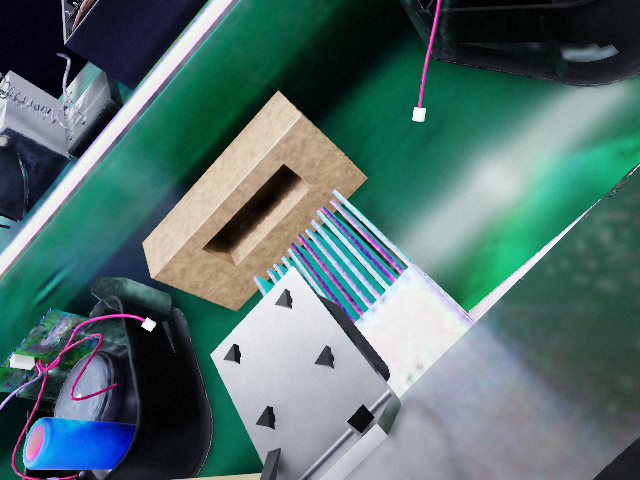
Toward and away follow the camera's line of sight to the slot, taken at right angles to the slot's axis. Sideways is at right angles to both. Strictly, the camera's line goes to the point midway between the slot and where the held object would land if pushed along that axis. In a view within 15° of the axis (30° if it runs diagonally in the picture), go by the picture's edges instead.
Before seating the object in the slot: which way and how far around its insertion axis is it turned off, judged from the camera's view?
clockwise 2°
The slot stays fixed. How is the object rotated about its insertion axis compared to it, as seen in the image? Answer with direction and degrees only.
clockwise 2 degrees
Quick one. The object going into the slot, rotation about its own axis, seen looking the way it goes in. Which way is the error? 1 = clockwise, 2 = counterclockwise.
1
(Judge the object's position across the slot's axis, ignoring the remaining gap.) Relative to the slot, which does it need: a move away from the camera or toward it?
toward
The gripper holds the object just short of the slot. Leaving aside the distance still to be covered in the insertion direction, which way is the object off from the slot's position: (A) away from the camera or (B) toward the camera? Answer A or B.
A
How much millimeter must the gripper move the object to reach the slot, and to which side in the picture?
15 mm to the left
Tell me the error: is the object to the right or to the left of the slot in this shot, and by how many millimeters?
To the right, 15 millimeters
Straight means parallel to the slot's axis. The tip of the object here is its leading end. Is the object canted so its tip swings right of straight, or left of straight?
Left
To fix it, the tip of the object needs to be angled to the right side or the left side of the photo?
It needs to be angled to the right side.
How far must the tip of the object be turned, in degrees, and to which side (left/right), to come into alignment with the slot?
4 degrees, right
